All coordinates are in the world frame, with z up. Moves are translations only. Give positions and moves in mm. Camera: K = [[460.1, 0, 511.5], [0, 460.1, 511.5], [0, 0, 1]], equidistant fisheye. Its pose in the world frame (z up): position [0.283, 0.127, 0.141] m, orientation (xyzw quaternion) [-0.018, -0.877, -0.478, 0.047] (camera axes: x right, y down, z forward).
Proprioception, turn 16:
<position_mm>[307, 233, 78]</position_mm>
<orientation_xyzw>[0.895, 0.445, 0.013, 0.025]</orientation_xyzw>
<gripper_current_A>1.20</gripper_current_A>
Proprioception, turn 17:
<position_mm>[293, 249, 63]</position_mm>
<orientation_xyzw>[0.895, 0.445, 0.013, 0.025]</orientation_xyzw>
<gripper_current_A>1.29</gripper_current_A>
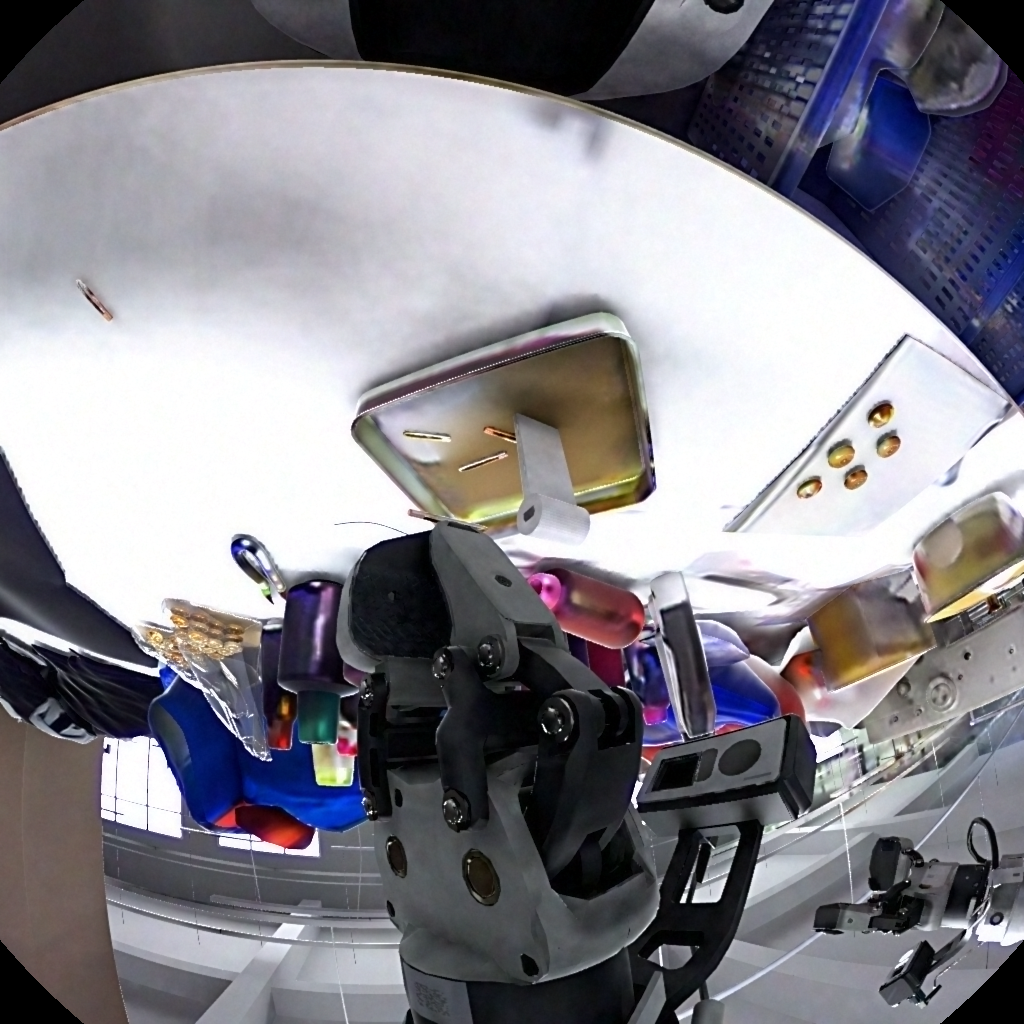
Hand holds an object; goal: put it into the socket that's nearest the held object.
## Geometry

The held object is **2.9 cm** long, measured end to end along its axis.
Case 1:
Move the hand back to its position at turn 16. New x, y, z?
[307, 233, 78]
